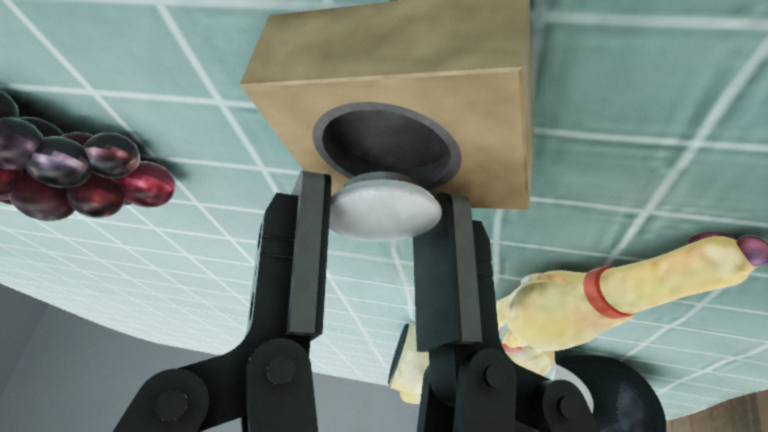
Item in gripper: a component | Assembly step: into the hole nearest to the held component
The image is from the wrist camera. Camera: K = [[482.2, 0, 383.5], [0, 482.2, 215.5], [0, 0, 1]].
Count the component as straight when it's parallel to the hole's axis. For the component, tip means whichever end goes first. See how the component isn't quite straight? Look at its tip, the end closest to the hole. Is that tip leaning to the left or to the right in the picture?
Left
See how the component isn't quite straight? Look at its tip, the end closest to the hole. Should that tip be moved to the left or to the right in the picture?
Right
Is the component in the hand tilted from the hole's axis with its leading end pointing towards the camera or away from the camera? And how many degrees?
Towards, 0.2 degrees
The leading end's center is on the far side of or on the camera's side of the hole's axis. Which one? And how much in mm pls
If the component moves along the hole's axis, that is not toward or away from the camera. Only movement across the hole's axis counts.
Far side, 5.8 mm
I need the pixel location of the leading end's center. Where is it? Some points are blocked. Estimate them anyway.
(380, 190)
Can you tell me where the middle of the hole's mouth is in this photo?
(386, 153)
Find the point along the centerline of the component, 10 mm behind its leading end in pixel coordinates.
(381, 227)
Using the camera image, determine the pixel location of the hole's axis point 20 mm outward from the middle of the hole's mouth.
(369, 224)
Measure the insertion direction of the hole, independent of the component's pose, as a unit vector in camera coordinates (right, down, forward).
[0.19, -0.88, 0.44]
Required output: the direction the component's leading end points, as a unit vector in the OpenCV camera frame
[-0.02, -0.91, 0.42]
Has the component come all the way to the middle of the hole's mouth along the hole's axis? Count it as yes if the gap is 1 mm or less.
No
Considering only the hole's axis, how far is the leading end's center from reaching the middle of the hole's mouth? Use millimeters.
7.5 mm
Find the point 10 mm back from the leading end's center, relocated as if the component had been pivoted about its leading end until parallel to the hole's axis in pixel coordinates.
(372, 225)
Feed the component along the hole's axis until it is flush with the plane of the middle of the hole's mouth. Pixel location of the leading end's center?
(386, 165)
